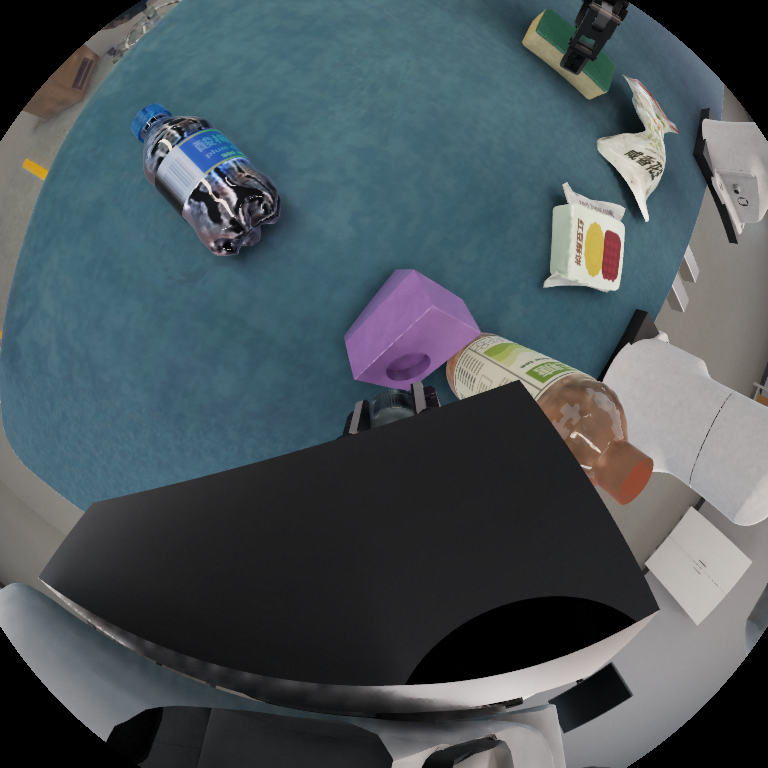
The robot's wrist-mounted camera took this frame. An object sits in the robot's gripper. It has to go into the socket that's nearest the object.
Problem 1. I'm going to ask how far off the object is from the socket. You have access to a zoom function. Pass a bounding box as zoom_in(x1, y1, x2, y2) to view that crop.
zoom_in(280, 280, 460, 460)
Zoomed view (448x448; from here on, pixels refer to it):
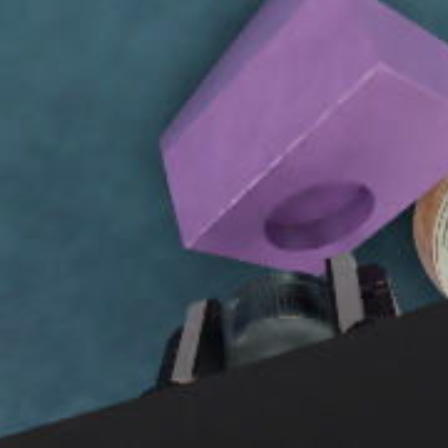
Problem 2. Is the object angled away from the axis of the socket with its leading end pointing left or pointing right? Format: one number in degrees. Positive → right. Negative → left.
7
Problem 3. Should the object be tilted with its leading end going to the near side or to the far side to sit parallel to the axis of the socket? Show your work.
If it were straight, the object would be seen about 64° from end-on
It's seen about 44° from end-on
Its back end leans 64 - 44 = 20° to the near side, so its leading end points to the far side
Answer: near side
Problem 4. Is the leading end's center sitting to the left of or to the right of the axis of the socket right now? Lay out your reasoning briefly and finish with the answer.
Leading end at (283, 316), socket at (319, 217)
Gap along the axis ≈ 25.5 mm
Pushed straight in, it lands at (258, 235)
Its miss has a component of 63.8 px left
Scale that way ≈ 3.66 px/mm
Offset = 63.8 / 3.66 = 17.4 mm
Answer: left
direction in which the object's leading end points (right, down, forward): [-0.05, -0.64, 0.77]
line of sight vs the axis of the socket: 58°
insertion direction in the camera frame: [-0.25, -0.83, 0.50]
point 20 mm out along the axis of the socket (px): (342, 279)
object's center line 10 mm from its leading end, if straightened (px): (294, 350)
